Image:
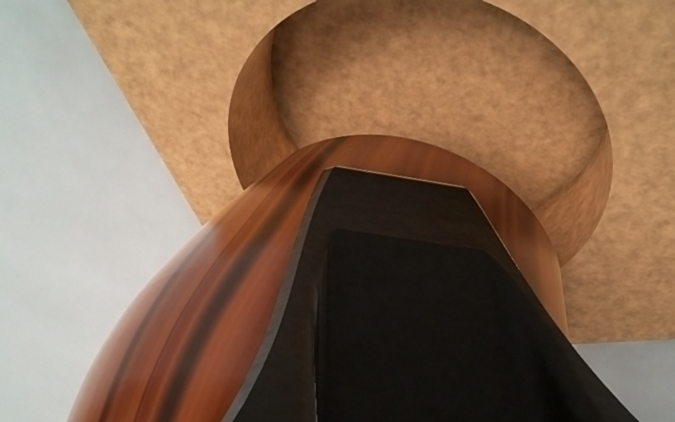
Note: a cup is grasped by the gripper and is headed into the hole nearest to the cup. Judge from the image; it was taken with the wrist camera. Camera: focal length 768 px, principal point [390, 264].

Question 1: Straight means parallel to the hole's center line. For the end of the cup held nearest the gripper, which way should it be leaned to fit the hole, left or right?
right
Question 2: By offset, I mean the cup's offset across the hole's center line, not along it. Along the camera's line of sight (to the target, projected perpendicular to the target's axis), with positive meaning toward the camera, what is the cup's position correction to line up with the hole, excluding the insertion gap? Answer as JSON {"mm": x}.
{"mm": 16.0}
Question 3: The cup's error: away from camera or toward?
Away from the camera.
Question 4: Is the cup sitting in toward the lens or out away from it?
out
